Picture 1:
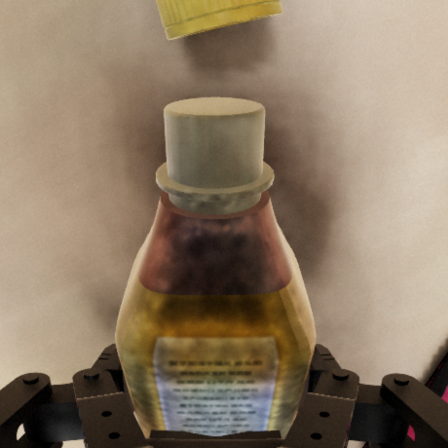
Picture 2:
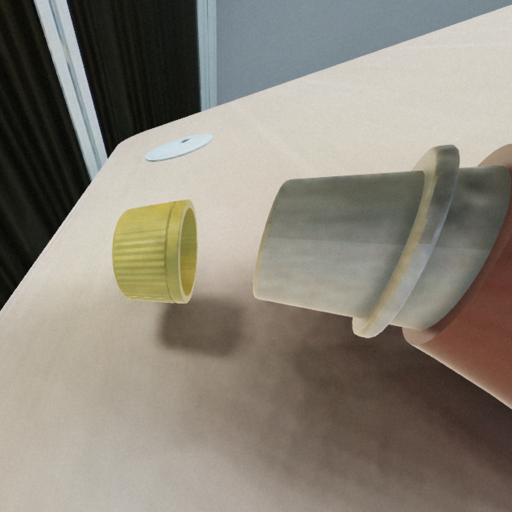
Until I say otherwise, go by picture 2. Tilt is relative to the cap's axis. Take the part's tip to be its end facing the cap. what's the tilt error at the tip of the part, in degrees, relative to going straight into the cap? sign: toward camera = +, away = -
-12°

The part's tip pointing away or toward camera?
away

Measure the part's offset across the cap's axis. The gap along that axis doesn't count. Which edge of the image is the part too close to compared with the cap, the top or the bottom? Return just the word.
top

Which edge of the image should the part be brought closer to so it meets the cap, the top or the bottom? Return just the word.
bottom

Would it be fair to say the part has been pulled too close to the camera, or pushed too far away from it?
pulled

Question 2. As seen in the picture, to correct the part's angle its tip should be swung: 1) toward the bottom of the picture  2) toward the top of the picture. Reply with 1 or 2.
1
